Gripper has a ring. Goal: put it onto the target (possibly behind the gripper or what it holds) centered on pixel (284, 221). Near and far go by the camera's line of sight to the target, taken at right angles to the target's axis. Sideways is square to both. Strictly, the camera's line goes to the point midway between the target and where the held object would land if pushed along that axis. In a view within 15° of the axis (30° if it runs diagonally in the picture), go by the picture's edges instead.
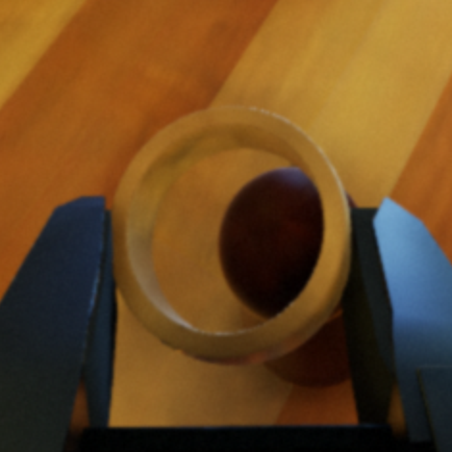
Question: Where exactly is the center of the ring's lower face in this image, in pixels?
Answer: (240,239)
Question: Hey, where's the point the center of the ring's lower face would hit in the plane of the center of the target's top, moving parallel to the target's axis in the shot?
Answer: (243,245)
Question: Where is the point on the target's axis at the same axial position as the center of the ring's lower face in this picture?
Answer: (282,215)
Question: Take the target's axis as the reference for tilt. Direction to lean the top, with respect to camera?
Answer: Away from the camera.
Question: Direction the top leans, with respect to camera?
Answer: Toward the camera.
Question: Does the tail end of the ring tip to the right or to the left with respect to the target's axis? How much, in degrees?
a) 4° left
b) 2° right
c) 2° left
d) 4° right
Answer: a
